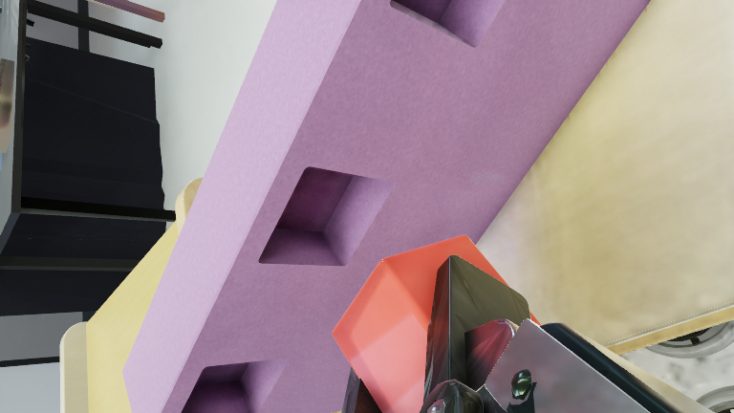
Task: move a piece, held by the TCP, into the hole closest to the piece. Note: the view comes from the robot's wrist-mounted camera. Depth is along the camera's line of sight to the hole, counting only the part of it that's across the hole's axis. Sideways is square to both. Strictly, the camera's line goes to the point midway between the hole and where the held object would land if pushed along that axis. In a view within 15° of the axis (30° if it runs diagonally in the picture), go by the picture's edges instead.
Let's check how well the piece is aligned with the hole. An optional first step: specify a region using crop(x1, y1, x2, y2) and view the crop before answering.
crop(190, 50, 540, 400)
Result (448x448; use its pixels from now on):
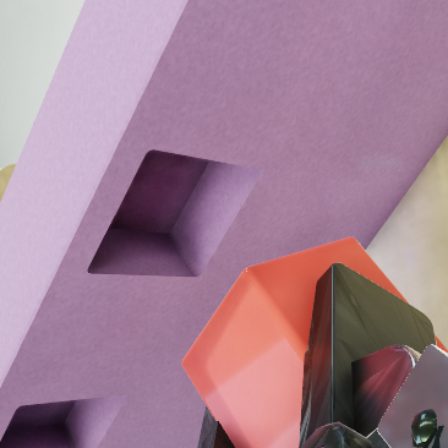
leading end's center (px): x=265, y=297
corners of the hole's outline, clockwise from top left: x=148, y=148, x=263, y=170, x=199, y=277, x=85, y=273
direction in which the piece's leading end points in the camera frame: [-0.54, -0.72, 0.45]
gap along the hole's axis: 28.5 mm
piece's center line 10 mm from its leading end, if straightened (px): x=294, y=336
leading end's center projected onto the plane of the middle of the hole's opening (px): x=197, y=206
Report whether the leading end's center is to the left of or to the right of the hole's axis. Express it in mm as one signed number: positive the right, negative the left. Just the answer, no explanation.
5.3
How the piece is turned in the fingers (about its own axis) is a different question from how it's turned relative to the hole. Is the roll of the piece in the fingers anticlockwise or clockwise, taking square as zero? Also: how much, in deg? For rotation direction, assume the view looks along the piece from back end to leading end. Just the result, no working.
10° anticlockwise
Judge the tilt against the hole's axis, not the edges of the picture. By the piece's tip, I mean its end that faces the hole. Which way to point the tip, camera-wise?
Away from the camera.
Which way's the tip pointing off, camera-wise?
Toward the camera.
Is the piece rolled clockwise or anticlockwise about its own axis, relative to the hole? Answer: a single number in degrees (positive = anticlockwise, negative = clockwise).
11
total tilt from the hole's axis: 13°
